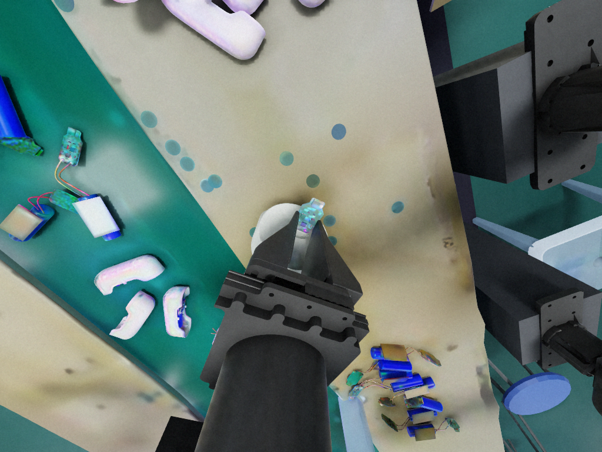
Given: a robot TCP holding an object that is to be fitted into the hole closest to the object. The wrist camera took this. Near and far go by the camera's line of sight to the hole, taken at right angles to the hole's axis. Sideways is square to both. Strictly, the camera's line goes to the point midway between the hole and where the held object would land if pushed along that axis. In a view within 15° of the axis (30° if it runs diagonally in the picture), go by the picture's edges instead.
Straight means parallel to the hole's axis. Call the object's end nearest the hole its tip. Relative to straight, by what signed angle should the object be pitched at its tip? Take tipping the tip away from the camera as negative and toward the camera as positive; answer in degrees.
-8.8°
